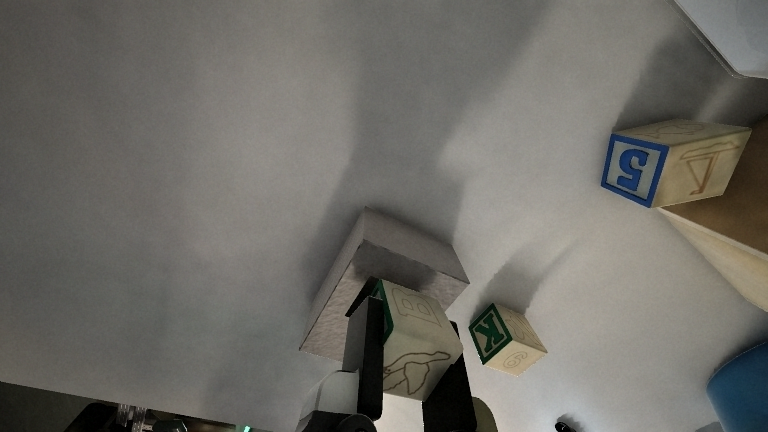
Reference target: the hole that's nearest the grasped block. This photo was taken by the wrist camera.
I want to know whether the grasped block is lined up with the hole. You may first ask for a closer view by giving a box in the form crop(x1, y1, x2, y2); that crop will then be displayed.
crop(280, 202, 510, 432)
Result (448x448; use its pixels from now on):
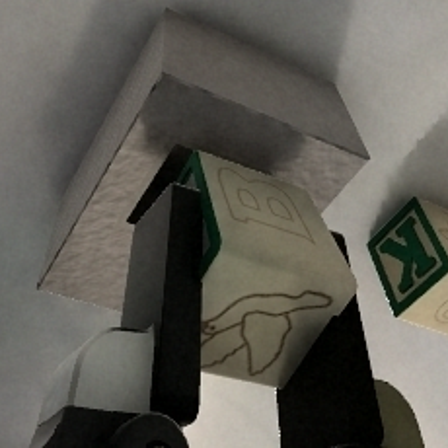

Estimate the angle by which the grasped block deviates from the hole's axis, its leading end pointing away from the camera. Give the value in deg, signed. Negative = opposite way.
7.2

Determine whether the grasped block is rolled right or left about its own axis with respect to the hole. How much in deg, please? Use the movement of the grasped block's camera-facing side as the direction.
0.8° right

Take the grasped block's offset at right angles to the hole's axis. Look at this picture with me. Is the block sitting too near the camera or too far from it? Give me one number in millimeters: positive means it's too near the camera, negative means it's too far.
+6.7 mm

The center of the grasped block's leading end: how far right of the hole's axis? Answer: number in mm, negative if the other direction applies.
4.8

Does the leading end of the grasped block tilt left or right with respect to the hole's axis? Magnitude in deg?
7.6° left

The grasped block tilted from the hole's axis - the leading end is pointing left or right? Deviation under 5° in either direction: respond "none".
Left

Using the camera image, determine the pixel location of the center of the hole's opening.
x=203, y=203

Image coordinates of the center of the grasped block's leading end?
x=223, y=215

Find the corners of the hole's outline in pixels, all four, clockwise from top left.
x=175, y=143, x=283, y=184, x=226, y=254, x=125, y=221

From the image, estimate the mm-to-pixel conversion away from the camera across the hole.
2.7

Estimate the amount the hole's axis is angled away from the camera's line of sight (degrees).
47.7

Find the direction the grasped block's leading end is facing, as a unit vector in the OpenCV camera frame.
[-0.16, -0.34, 0.93]

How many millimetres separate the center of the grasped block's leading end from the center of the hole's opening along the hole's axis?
10.1 mm

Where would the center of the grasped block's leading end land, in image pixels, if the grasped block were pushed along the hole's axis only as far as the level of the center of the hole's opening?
x=220, y=183

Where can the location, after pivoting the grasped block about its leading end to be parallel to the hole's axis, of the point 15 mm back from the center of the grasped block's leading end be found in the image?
x=228, y=271
